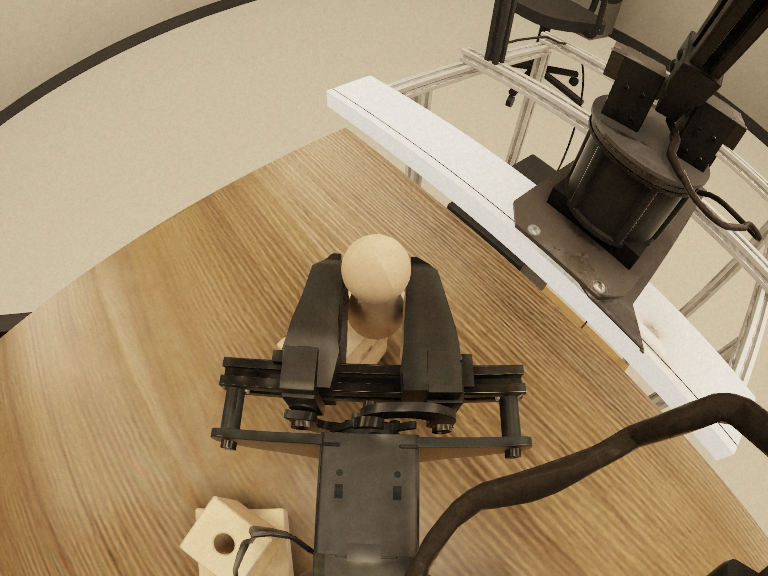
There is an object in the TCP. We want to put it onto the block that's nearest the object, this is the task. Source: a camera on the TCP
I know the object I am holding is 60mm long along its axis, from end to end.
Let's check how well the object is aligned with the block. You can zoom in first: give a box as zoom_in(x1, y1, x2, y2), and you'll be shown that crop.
zoom_in(180, 110, 530, 460)
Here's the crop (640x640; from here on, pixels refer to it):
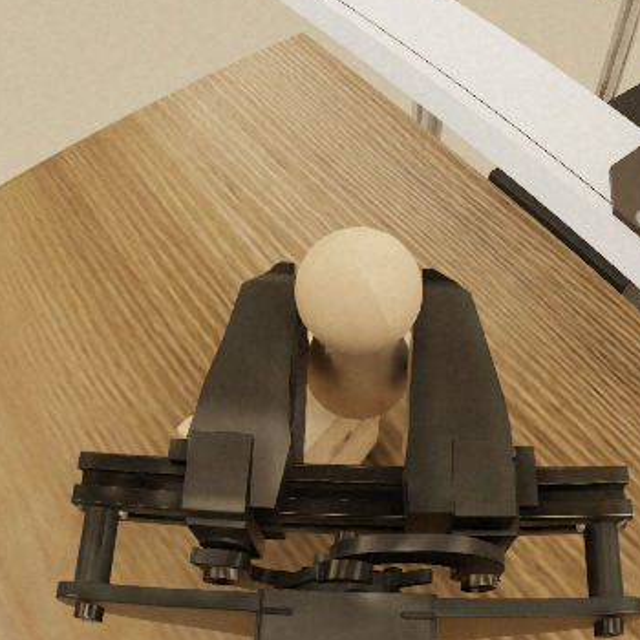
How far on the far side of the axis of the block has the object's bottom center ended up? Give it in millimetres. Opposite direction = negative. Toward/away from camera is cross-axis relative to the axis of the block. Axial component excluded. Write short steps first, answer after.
Bottom at [358, 367], block at [300, 380]
Gap along the axis ≈ 15.2 mm
Pushed straight on, it lands at [358, 397]
Its miss has a component of 20.3 px nearer to the camera
Scale that way ≈ 3.59 px/mm
Offset = 20.3 / 3.59 = 5.7 mm
=> -5.7
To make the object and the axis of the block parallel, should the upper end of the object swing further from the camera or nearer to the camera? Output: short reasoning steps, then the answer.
Bottom at [358, 367]
50 mm back along its center line: [358, 291]
If it were straight, that would be at [360, 222]
The difference has a component of 61.8 px nearer to the camera
At about 4.77 px/mm, that's 61.8 / 4.77 = 13.0 mm
Its upper end leans asin(13.0 / 50) = 15° that way, so its bottom points further from the camera
=> further
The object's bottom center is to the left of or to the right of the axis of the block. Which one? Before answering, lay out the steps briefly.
Bottom at [358, 367], block at [300, 380]
Gap along the axis ≈ 15.2 mm
Pushed straight on, it lands at [358, 397]
Its miss has a component of 56.5 px to the right
Scale that way ≈ 4.05 px/mm
Offset = 56.5 / 4.05 = 14.0 mm
=> right
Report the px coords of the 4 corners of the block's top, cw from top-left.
[173, 429], [339, 275], [420, 334], [256, 503]
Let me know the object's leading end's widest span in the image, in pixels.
107 px
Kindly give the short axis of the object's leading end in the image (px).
103 px
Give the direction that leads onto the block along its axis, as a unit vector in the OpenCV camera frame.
[-0.02, 0.54, 0.84]
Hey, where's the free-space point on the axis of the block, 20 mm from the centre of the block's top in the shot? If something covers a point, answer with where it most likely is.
[294, 338]
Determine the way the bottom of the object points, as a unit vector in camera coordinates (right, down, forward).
[-0.02, 0.30, 0.95]
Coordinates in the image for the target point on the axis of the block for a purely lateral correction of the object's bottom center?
[296, 349]
